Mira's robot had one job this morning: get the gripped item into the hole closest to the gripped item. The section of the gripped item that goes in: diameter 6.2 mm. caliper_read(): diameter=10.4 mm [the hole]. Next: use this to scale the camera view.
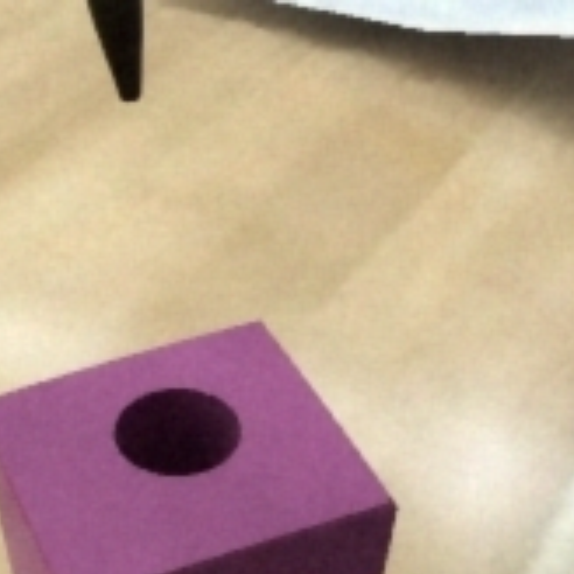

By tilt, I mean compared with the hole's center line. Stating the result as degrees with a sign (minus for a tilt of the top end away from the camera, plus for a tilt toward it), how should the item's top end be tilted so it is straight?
-6°

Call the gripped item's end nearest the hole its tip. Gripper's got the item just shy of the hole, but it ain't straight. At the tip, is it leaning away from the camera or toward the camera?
Away

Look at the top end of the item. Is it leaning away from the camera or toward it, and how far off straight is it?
Toward the camera, 6 degrees

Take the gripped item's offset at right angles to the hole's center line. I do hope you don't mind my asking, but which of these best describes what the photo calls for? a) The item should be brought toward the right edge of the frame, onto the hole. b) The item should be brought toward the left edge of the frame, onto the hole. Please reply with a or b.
a

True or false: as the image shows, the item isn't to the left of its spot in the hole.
False

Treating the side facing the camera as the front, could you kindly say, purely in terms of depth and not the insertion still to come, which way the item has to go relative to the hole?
Toward the front

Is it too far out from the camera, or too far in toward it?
Too far out from the camera, 10.6 mm.
